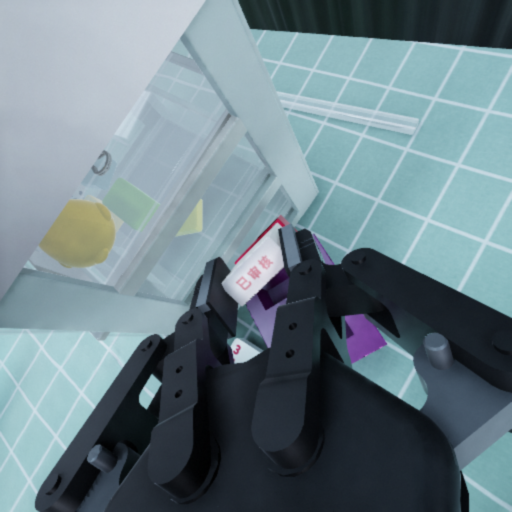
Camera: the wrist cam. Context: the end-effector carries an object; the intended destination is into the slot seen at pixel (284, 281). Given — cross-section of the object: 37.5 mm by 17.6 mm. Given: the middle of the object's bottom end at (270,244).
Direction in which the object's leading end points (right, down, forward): [0.15, -0.23, 0.96]
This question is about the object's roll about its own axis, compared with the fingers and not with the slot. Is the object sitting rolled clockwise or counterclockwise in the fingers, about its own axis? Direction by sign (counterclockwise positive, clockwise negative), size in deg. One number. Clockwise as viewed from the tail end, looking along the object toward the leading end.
20.3
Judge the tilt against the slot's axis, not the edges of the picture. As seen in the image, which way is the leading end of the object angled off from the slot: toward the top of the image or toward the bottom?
top
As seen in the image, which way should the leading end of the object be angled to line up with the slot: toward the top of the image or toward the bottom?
bottom
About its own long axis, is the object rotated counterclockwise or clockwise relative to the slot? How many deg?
10.5° counterclockwise
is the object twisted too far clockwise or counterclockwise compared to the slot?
counterclockwise
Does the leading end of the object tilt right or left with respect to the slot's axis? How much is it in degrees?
9.6° left
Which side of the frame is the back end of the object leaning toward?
Right
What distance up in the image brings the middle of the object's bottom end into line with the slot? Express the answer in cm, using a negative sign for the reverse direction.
-2.29
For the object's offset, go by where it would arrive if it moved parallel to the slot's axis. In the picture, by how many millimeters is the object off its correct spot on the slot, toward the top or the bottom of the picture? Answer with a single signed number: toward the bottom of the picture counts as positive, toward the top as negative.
-22.9 mm
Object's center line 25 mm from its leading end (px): (265,253)
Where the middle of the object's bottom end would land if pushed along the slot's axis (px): (274,248)
